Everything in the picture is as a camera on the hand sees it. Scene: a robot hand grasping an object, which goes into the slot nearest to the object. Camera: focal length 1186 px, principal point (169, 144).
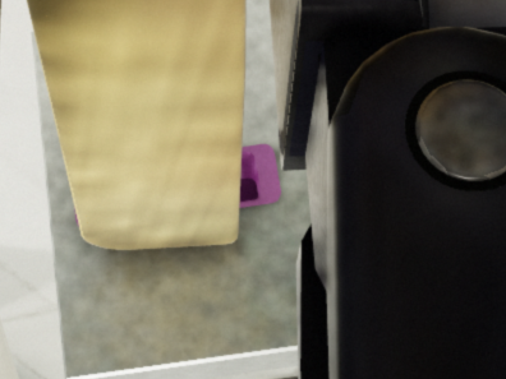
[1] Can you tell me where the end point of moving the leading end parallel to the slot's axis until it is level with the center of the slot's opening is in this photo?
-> (158, 234)
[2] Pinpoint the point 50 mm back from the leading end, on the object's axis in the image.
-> (156, 146)
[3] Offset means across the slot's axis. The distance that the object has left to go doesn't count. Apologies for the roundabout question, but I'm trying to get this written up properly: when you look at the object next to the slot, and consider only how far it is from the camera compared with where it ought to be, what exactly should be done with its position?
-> Move it farther from the camera
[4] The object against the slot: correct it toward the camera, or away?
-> away
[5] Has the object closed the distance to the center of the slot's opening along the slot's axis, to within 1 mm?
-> yes
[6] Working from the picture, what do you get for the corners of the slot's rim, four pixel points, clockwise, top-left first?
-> (90, 174), (254, 150), (261, 198), (95, 222)
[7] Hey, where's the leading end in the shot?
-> (158, 233)
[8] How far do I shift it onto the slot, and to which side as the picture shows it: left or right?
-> 6 mm to the right
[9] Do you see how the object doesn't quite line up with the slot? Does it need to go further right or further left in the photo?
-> It needs to go further right.
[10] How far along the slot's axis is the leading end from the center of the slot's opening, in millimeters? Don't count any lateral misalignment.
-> 1 mm
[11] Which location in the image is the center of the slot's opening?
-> (175, 186)
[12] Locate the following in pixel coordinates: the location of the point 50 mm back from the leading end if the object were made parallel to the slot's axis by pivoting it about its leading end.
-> (127, 150)
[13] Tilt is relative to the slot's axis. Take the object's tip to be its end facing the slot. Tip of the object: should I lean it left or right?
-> Right.
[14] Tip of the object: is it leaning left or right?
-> Left.
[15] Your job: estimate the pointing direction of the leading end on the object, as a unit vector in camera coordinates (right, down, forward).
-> [0.00, 0.33, 0.94]
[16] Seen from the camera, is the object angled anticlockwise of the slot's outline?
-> No
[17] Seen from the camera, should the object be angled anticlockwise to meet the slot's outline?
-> Yes
